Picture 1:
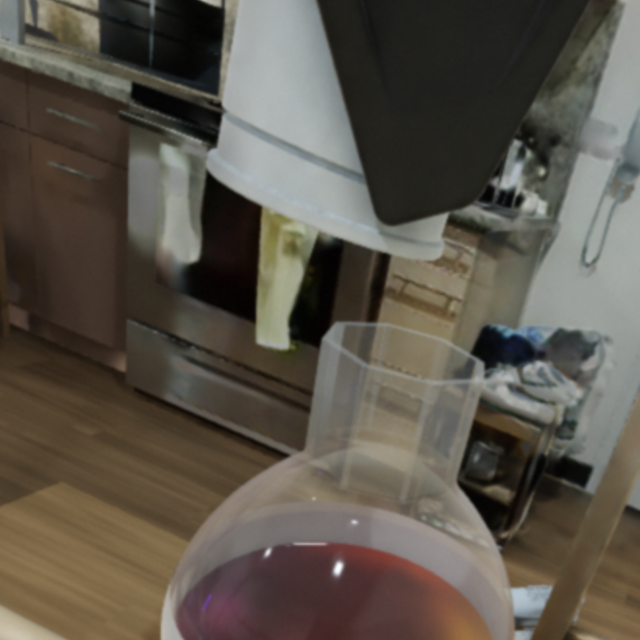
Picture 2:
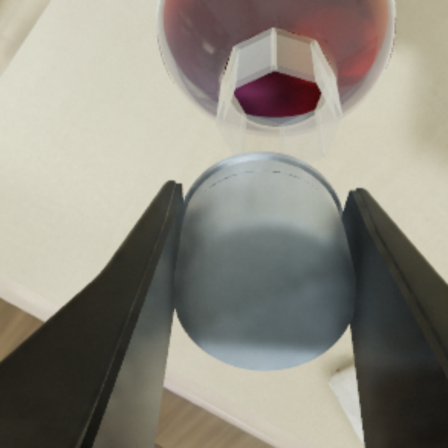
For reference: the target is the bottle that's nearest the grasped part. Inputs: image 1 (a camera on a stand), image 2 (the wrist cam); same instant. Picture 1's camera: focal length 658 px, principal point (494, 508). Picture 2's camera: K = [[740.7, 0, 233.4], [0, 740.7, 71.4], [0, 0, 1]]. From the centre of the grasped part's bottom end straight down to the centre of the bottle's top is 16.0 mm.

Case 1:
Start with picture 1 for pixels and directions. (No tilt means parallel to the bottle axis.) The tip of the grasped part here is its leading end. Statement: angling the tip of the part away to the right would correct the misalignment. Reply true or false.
true
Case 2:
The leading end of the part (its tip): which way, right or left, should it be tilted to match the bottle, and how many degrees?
Right, 6°
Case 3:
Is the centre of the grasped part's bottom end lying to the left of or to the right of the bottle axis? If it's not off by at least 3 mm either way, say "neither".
Left
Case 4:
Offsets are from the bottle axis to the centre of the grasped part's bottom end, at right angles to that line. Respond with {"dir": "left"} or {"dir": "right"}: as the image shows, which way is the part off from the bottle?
{"dir": "left"}
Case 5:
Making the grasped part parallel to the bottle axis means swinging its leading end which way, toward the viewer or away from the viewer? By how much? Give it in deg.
0°
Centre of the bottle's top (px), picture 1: (409, 350)
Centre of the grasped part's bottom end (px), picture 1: (330, 212)
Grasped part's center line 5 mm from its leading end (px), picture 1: (340, 174)
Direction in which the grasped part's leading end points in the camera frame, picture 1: [-0.37, 0.81, 0.44]
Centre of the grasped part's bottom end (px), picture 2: (261, 225)
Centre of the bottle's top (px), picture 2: (278, 121)
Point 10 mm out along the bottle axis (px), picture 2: (279, 146)
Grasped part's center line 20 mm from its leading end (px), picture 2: (262, 287)
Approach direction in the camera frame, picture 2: [0.04, -0.42, 0.91]
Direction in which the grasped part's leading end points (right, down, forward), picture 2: [0.02, -0.33, 0.94]
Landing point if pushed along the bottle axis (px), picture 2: (262, 179)
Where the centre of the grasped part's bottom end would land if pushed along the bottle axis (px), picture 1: (313, 325)
